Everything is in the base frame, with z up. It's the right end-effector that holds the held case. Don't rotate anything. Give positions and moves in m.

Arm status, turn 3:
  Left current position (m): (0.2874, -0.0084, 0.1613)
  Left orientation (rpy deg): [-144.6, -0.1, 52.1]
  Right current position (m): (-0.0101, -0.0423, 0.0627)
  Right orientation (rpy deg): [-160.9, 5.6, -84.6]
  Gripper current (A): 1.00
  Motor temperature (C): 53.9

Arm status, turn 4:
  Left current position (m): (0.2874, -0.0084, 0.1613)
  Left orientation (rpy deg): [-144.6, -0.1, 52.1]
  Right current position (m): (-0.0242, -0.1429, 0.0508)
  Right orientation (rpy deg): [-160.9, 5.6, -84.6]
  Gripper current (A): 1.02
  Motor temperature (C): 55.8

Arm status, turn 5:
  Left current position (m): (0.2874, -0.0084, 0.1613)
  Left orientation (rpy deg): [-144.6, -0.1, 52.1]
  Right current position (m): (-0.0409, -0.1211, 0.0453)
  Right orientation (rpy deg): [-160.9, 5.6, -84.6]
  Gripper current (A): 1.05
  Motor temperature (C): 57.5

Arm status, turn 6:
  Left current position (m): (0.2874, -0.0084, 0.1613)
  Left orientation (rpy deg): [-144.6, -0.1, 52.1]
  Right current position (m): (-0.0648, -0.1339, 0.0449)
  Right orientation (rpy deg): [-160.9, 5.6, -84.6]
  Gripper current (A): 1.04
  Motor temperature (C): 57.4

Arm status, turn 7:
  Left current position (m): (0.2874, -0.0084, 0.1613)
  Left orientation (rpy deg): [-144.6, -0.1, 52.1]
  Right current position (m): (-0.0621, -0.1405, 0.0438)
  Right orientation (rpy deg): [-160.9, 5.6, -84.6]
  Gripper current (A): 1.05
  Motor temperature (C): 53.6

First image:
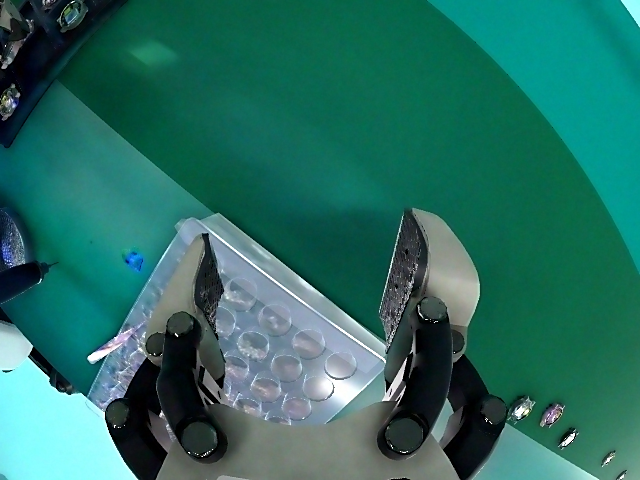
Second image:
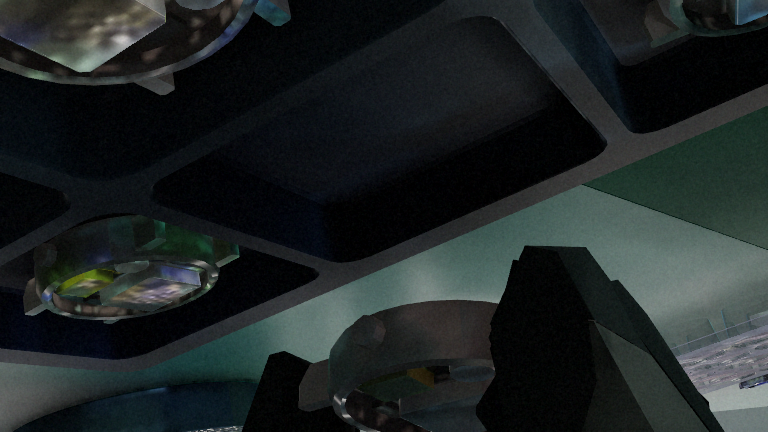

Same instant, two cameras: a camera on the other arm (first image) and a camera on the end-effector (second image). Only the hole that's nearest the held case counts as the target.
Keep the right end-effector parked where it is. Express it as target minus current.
(0.0000, 0.0000, 0.0000)

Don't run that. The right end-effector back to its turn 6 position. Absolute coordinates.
(-0.0648, -0.1339, 0.0449)
